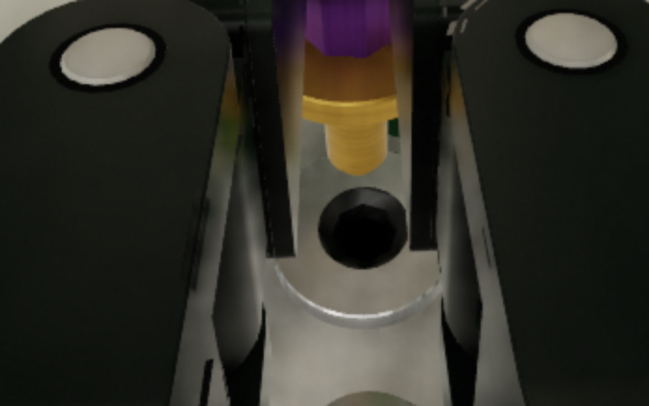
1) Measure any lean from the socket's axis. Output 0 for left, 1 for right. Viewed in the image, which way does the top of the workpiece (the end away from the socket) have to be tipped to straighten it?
0
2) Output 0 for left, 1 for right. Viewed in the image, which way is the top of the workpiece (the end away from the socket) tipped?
1
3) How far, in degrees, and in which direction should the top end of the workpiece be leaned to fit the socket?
2° to the left
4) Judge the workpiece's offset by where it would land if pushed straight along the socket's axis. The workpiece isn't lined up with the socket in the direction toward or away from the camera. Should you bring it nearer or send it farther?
Nearer
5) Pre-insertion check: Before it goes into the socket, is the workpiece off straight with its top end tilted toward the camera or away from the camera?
Its top end is tilted 2° away from the camera.
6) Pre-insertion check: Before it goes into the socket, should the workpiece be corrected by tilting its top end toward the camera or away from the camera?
Its top end should be tilted 2° toward the camera.
